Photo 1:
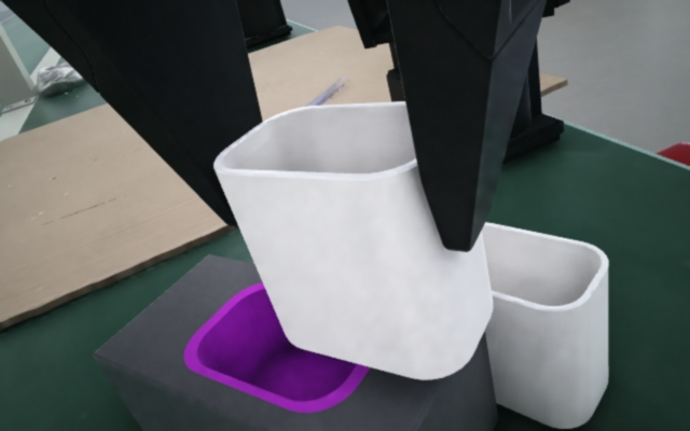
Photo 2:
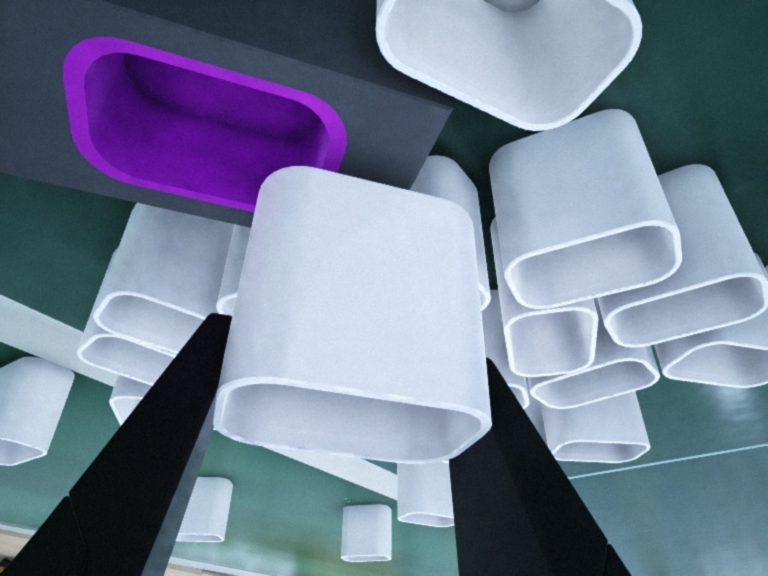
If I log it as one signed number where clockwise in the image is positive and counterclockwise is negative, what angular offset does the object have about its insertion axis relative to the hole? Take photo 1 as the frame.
-2°
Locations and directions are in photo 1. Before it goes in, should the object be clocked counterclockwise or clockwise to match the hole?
clockwise
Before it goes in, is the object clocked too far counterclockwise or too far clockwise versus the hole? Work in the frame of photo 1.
counterclockwise
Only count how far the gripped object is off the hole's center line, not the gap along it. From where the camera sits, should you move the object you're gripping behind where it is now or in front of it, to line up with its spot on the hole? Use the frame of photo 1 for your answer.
Behind
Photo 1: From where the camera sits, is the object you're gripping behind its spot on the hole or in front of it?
In front
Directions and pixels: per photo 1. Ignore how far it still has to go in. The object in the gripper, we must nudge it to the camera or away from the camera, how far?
Away from the camera, 23.0 mm.
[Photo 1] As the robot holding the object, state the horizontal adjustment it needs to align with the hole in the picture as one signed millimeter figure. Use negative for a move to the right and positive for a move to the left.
+23.1 mm
